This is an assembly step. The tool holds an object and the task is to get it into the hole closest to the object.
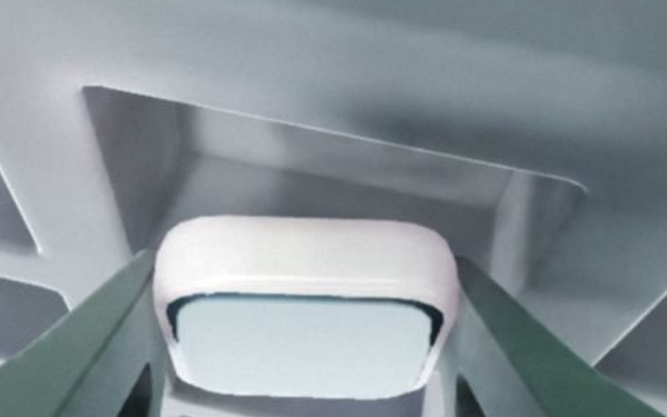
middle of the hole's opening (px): (313, 242)
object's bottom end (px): (304, 273)
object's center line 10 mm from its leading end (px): (303, 344)
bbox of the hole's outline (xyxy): [71, 82, 596, 355]
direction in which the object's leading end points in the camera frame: [0.03, -0.83, 0.56]
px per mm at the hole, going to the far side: 3.0
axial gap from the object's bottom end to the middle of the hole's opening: 5.0 mm
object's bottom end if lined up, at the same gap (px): (306, 275)
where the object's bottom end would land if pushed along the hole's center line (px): (312, 241)
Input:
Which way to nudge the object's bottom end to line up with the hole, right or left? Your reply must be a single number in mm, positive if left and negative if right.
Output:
-0.2
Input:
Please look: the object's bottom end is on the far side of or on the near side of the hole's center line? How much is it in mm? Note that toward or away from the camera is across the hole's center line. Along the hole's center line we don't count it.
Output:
near side, 0.4 mm
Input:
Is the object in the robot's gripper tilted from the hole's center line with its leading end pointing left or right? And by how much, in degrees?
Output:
left, 10 degrees
